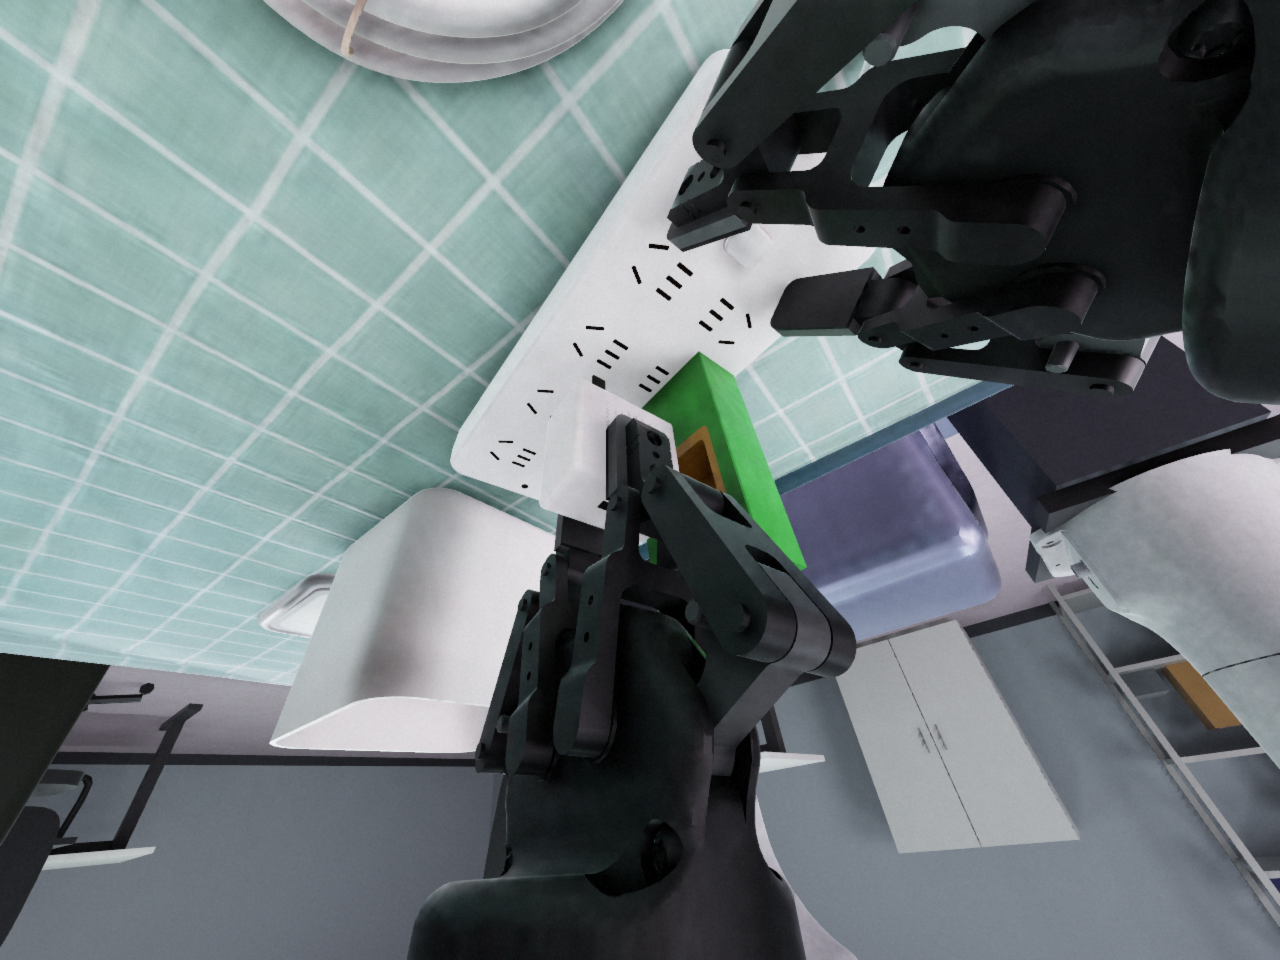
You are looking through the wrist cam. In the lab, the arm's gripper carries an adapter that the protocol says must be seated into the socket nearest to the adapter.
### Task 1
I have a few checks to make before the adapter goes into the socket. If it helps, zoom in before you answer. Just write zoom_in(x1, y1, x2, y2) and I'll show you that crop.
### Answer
zoom_in(490, 320, 780, 610)
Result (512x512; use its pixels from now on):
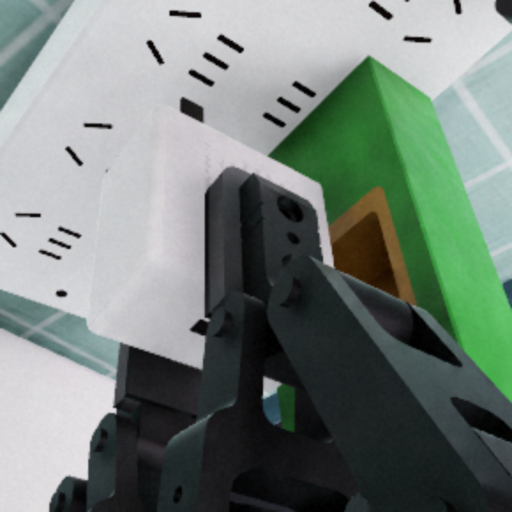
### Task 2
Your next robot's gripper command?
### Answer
Swing the adapter's rear end 5 degrees to the near side, pivoting on its leading end. Shift the adapter 3.3 mm toward the bottom of the picture and 17.8 mm to the near side. Then guide it straight in.
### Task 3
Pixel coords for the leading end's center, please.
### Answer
(299,286)
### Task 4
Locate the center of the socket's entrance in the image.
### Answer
(350,323)
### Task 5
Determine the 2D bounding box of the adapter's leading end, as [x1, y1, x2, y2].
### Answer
[260, 183, 349, 396]
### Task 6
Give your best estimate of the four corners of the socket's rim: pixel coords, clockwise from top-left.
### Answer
(294,275), (375,207), (424,386), (324,448)
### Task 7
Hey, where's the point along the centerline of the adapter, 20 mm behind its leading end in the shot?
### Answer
(229,256)
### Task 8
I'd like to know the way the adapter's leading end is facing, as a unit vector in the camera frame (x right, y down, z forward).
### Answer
[0.81, 0.34, 0.47]
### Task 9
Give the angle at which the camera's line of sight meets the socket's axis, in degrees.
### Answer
50
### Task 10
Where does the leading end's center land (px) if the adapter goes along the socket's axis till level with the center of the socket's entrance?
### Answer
(312,291)
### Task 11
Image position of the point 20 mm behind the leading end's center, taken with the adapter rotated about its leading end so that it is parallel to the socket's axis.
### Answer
(233,257)
